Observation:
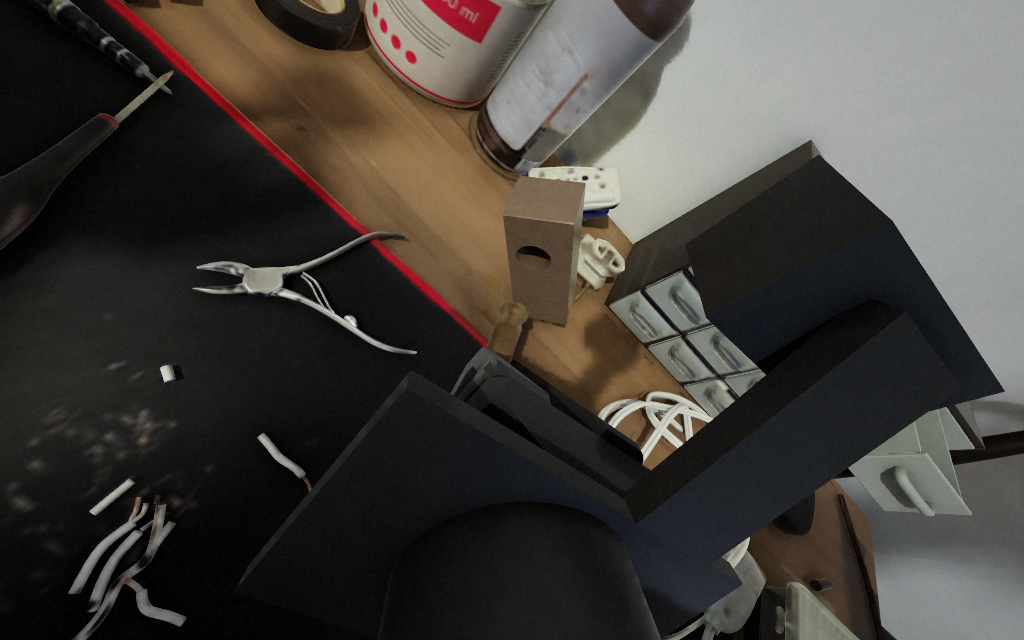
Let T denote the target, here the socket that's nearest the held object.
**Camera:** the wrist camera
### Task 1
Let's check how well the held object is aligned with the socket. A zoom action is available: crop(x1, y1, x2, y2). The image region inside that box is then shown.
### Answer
crop(480, 220, 640, 380)
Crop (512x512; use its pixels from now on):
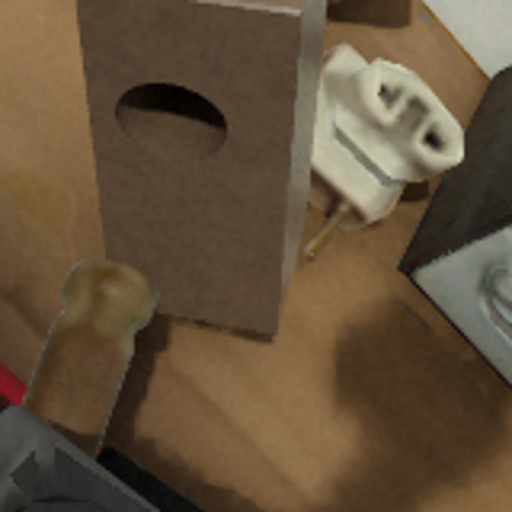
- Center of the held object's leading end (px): (115, 281)
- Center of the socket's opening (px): (170, 122)
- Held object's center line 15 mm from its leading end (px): (89, 355)
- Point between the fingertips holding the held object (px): (38, 460)
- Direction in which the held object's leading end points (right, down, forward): [0.27, -0.80, 0.54]
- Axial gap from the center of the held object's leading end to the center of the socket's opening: 34.0 mm
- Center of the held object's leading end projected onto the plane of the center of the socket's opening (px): (166, 131)
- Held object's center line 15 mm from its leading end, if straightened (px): (89, 356)
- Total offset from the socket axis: 2.6 mm
